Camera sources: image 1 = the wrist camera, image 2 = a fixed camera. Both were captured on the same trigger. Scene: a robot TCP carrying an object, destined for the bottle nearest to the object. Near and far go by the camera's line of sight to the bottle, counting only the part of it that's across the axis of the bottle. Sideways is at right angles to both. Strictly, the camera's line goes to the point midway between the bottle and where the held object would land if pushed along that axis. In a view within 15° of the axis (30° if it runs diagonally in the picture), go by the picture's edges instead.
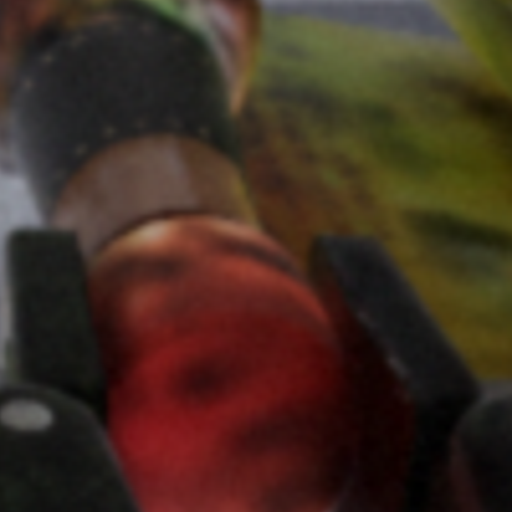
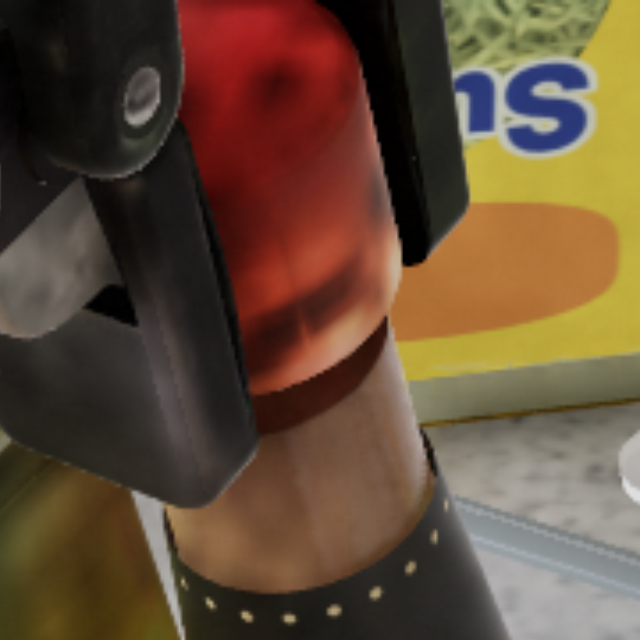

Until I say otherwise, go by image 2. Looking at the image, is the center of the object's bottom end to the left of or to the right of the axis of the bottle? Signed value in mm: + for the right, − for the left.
0.0
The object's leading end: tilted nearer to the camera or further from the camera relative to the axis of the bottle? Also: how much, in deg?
2.3° further
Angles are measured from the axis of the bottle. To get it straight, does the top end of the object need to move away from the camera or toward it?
Away
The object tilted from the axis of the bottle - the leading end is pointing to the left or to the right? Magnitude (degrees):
3.3° left
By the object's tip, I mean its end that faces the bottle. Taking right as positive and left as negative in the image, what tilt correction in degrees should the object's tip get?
3.3°
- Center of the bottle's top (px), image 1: (178, 302)
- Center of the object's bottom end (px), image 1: (186, 335)
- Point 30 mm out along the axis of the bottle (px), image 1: (234, 472)
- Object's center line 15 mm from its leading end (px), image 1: (213, 409)
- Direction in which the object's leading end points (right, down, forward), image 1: [0.02, -0.40, 0.92]
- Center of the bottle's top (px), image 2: (253, 342)
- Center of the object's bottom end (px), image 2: (235, 281)
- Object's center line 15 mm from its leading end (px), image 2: (205, 139)
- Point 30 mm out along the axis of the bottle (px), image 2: (167, 52)
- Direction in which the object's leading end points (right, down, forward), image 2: [0.25, 0.64, 0.73]
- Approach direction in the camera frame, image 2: [0.31, 0.65, 0.69]
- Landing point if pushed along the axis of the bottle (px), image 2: (252, 340)
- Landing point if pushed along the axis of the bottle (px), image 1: (176, 304)
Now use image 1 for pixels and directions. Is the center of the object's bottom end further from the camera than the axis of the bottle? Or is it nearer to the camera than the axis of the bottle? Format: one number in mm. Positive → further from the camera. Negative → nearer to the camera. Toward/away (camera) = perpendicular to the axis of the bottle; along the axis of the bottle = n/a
0.1
